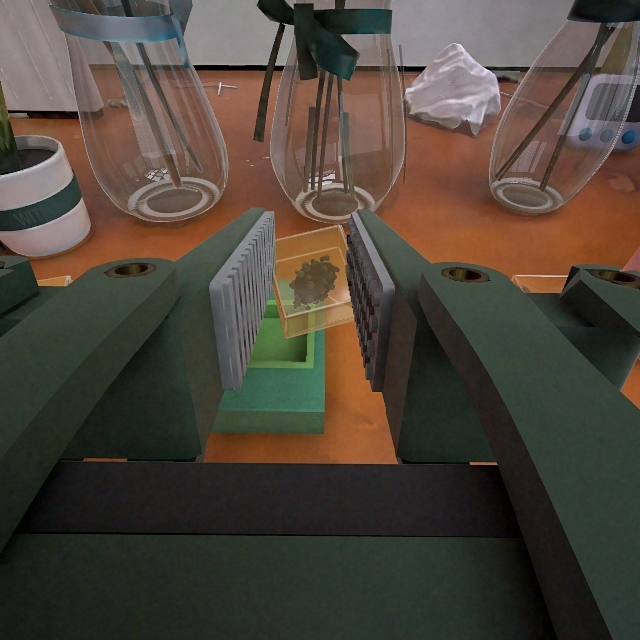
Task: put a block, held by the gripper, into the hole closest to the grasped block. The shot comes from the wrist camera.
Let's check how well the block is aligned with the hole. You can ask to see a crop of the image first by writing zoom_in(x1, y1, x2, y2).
zoom_in(190, 180, 470, 460)
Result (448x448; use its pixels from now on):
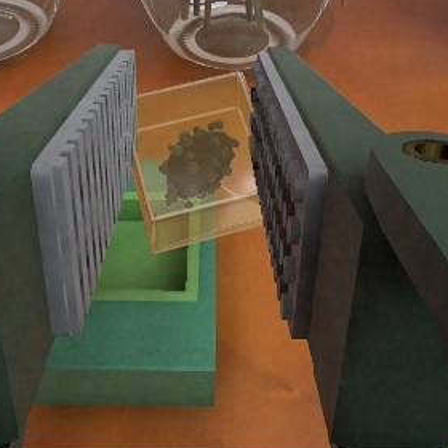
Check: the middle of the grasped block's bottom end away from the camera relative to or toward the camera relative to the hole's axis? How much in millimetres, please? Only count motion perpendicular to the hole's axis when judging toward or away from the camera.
toward, 6.4 mm
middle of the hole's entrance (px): (132, 241)
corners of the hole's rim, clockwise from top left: (86, 198), (190, 200), (185, 290), (66, 288)
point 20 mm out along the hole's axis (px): (125, 188)
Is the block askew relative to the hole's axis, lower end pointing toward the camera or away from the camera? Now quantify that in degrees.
away, 20 degrees
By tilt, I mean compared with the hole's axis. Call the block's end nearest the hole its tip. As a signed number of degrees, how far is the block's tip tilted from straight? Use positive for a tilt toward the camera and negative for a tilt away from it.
-20°
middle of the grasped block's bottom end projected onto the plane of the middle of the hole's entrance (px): (199, 254)
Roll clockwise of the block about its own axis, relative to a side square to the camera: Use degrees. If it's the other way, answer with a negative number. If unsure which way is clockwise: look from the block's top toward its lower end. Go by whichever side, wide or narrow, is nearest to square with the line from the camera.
-15
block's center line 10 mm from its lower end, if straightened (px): (198, 142)
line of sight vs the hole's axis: 41 degrees
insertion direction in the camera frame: [-0.01, 0.68, 0.74]
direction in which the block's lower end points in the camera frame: [-0.01, 0.38, 0.92]
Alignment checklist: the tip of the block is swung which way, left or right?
right
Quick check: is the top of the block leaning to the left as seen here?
Yes.
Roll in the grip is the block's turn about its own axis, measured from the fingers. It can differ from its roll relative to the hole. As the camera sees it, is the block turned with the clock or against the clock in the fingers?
against
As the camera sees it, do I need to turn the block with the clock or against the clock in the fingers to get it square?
with
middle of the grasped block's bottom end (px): (198, 176)
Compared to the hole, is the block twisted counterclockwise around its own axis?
yes
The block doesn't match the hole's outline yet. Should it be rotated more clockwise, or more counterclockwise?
It should be rotated more clockwise.
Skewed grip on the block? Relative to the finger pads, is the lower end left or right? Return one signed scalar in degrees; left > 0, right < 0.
0
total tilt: 20 degrees
